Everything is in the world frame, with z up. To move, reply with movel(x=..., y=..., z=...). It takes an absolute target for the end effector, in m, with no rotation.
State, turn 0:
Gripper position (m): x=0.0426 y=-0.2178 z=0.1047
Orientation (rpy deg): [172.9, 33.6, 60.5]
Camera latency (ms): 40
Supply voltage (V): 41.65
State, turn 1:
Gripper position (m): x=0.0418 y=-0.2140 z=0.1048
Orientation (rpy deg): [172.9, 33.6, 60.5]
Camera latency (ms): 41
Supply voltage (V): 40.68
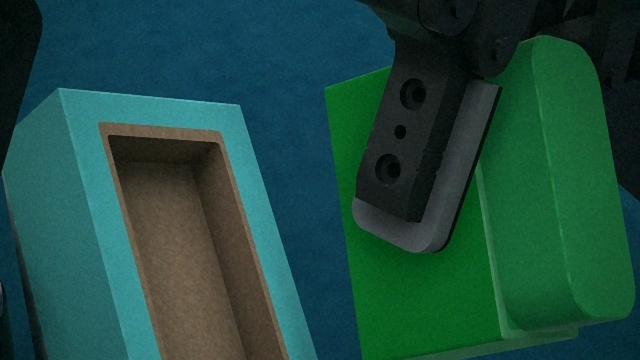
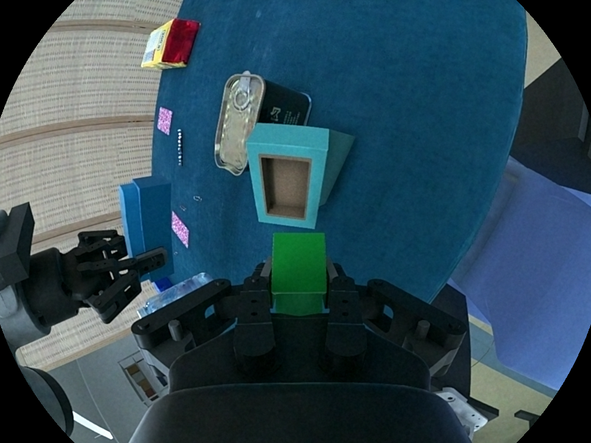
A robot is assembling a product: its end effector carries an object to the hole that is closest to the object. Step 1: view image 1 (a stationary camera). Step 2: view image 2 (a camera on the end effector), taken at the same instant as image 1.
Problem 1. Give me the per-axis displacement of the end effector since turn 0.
x=-0.0008 y=0.0038 z=0.0001
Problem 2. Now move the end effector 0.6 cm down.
movel(x=0.0418, y=-0.2140, z=0.0988)
